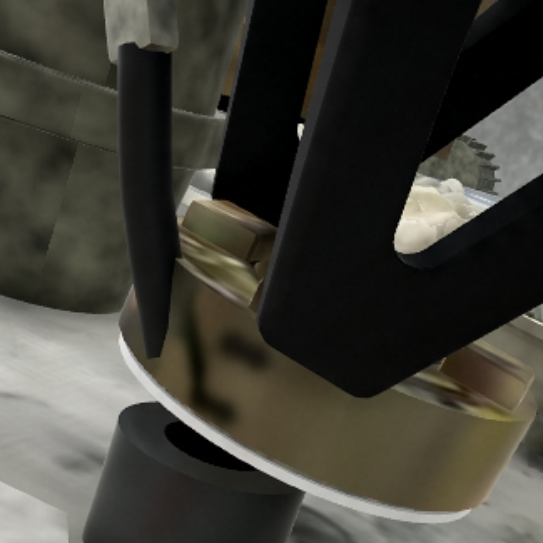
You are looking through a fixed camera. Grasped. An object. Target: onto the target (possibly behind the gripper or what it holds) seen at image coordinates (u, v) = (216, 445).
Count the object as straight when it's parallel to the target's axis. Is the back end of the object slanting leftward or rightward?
It slants rightward.

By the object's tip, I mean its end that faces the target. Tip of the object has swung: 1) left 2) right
1

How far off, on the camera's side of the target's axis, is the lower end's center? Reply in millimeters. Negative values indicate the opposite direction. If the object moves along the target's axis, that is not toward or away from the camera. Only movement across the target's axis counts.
-7.1

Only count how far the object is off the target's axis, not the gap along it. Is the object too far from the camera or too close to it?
Too far from the camera, by 7.1 mm.

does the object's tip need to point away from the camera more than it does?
no

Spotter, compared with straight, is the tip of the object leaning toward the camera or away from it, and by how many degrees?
Away from the camera, 1.7°

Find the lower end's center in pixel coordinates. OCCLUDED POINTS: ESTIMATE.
(302, 408)

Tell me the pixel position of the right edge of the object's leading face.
(474, 490)

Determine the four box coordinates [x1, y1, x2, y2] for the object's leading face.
[119, 314, 474, 523]

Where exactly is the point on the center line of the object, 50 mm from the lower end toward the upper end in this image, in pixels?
(480, 53)

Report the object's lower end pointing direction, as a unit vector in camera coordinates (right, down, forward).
[-0.43, 0.85, 0.31]

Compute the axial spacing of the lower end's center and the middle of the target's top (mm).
6.4 mm

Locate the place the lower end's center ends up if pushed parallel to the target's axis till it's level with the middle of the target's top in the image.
(286, 450)

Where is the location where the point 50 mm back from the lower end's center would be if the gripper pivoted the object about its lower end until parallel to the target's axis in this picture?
(438, 35)
